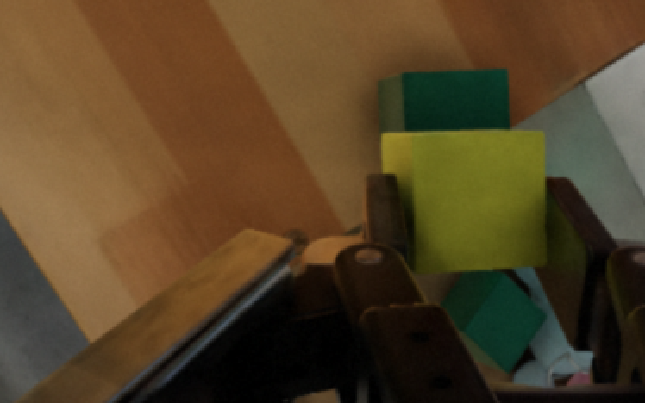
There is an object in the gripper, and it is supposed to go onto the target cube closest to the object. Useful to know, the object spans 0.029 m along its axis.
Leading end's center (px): (440, 189)
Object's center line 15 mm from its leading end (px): (459, 195)
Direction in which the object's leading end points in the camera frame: [-0.20, -0.04, 0.98]
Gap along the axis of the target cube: 8.3 mm
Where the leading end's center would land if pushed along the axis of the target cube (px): (430, 187)
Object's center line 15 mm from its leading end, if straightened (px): (460, 194)
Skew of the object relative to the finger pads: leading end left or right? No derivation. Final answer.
Left
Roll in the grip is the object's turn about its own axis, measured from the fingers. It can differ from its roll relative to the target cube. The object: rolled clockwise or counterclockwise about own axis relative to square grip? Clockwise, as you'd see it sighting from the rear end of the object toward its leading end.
Counterclockwise
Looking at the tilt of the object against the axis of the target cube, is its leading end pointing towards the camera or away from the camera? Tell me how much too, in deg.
Away, 1°
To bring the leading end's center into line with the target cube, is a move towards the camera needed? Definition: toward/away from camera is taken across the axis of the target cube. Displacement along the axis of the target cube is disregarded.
No
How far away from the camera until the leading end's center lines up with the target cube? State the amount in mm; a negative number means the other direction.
+6.3
